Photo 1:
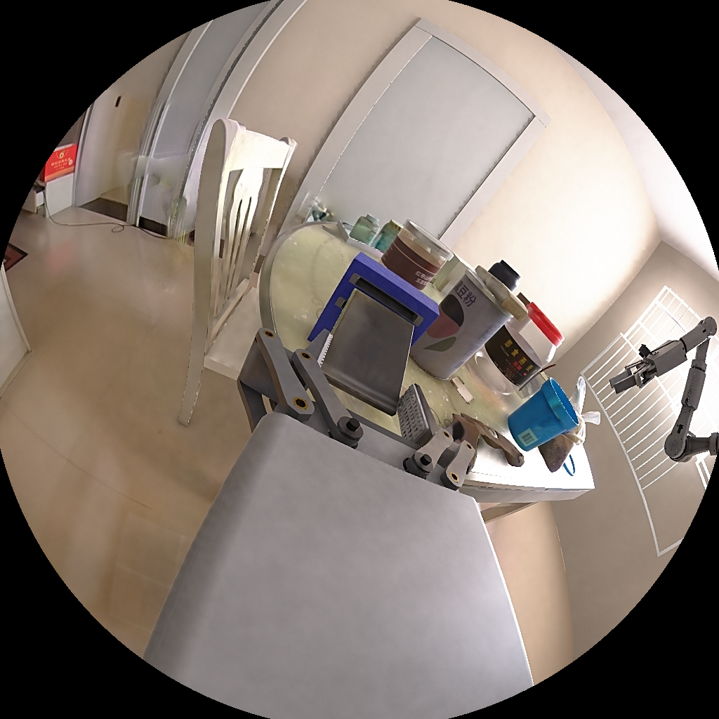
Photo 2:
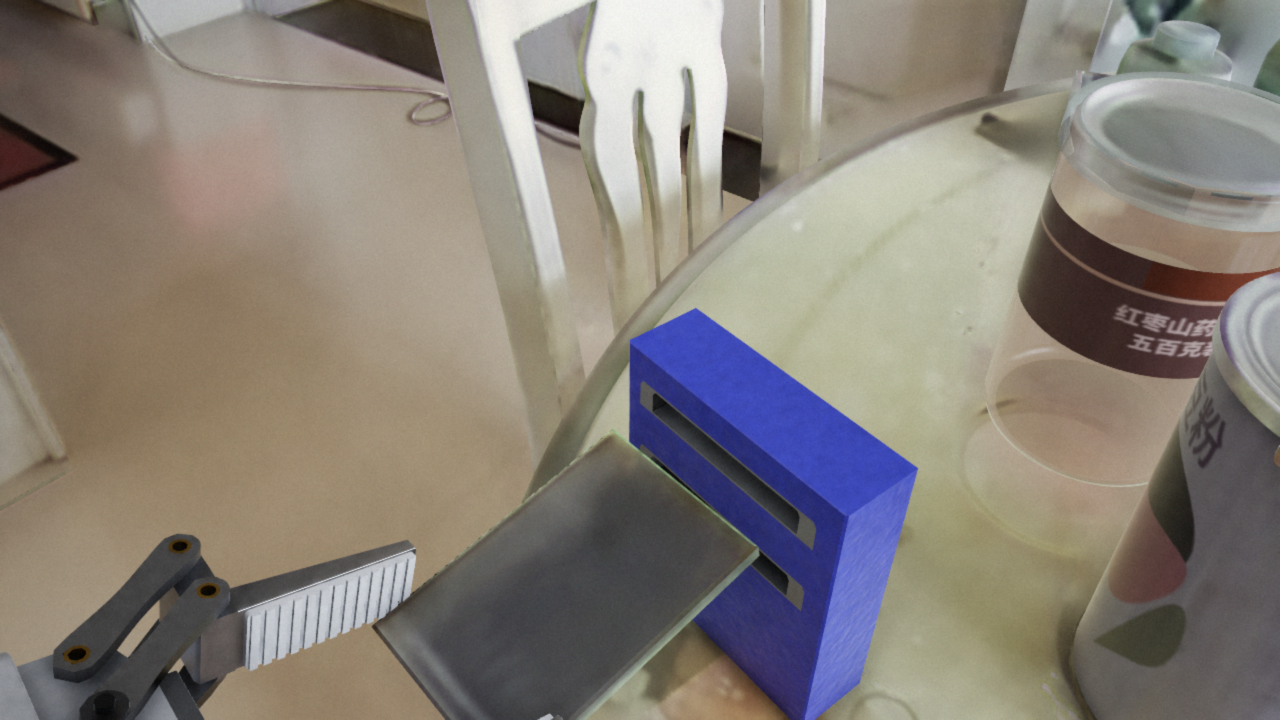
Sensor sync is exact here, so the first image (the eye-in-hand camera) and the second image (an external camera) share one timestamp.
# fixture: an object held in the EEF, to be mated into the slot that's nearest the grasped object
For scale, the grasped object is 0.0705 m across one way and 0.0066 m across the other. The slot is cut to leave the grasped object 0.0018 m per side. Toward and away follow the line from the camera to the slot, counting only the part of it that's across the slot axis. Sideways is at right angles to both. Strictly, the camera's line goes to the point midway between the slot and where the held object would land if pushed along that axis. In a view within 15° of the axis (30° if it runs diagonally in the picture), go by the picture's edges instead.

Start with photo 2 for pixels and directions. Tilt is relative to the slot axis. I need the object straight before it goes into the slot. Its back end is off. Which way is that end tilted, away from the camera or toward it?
Away from the camera.

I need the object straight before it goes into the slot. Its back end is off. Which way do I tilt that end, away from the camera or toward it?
Toward the camera.

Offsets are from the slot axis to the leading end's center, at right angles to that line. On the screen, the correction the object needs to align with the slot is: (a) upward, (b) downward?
(a) upward

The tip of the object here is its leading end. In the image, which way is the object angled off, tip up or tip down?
Tip up

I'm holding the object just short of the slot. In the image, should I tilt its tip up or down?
Down

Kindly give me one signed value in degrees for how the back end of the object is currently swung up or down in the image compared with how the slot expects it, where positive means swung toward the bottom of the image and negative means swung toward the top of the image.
+10°

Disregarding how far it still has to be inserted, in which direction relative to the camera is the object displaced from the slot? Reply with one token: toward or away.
away

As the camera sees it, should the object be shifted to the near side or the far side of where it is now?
the near side
